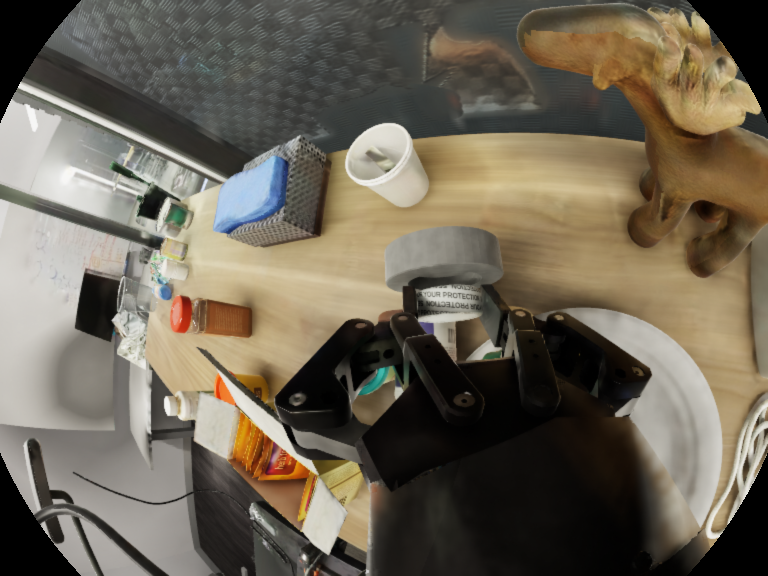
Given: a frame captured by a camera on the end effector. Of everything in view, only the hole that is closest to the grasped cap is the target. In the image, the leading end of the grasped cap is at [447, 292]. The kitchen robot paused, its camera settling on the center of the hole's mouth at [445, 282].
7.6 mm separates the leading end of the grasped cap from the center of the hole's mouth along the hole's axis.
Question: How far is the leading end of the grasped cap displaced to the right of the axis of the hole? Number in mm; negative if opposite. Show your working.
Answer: Leading end at [447, 292], hole at [445, 282]
Gap along the axis ≈ 7.6 mm
Pushed straight in, it lands at [446, 280]
Its miss has a component of 1.5 px right
Scale that way ≈ 1.64 px/mm
Offset = 1.5 / 1.64 = 0.9 mm
=> 0.9
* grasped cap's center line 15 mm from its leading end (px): [449, 317]
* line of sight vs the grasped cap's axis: 77°
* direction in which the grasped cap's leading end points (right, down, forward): [-0.03, -0.97, 0.25]
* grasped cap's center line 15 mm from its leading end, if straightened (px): [449, 317]
